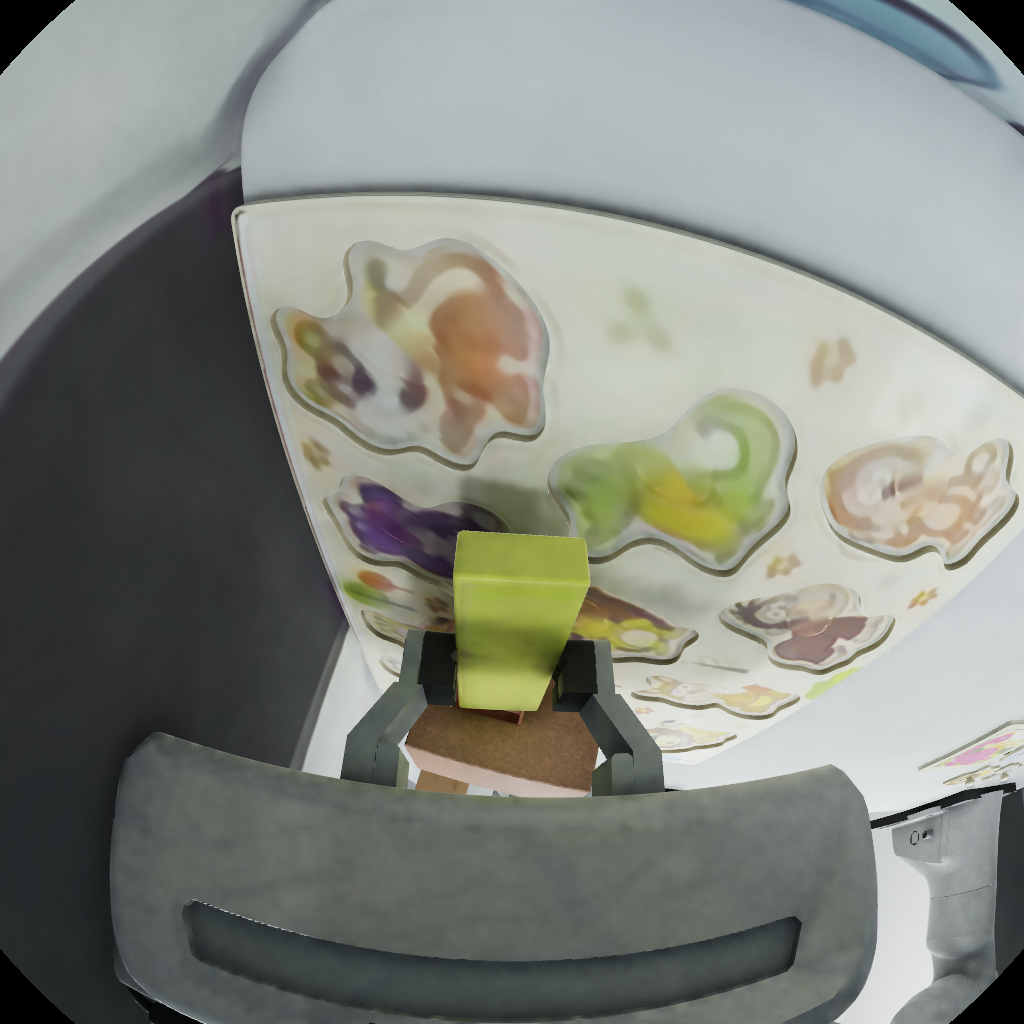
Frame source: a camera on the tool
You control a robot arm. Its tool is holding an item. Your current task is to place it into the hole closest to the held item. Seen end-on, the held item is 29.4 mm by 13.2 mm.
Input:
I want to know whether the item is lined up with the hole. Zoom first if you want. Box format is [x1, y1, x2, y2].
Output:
[380, 610, 600, 830]
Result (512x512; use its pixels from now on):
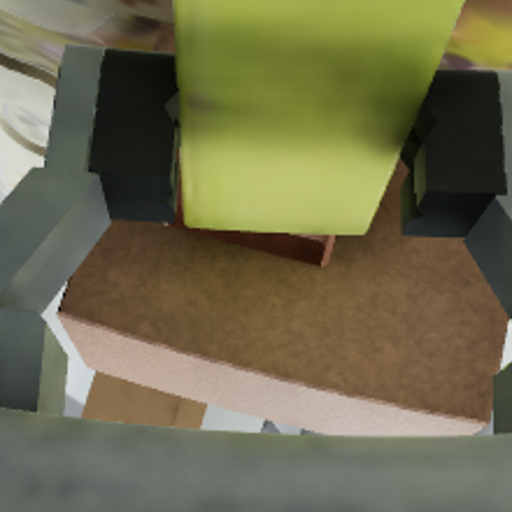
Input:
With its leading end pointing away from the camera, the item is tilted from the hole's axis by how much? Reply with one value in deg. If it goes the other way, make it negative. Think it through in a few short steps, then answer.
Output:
Leading end at (276, 196)
50 mm back along its center line: (300, 60)
If it were straight, that would be at (303, 66)
The difference has a component of 5.8 px away from the camera
At about 7.29 px/mm, that's 5.8 / 7.29 = 0.8 mm
Its tail end leans asin(0.8 / 50) = 1° that way, so its leading end points toward the camera
Answer: -1
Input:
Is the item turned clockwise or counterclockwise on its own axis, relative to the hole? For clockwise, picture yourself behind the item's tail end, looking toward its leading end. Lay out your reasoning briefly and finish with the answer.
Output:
Across its leading end, its midline runs from (185, 191) to (366, 199)
Matched to the hole, that would run from (189, 172) to (364, 218)
So it's rolled about 13° counterclockwise
Answer: counterclockwise
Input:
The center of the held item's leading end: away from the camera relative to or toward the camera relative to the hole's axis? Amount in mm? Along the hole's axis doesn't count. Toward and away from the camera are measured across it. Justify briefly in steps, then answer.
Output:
Leading end at (276, 196), hole at (248, 207)
Gap along the axis ≈ 3.2 mm
Pushed straight in, it lands at (275, 202)
Its miss has a component of 8.8 px away from the camera
Scale that way ≈ 5.63 px/mm
Offset = 8.8 / 5.63 = 1.6 mm
Answer: 1.6 mm away
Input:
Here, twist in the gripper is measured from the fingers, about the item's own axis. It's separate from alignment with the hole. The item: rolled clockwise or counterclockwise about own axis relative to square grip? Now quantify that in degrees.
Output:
1 degree counterclockwise
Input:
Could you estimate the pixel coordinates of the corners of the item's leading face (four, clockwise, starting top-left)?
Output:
(188, 154), (366, 163), (367, 237), (183, 229)
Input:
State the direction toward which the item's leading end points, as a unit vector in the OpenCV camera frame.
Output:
[-0.08, 0.67, 0.74]
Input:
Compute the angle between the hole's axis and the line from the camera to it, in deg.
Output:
18
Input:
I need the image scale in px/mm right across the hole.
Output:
6.1
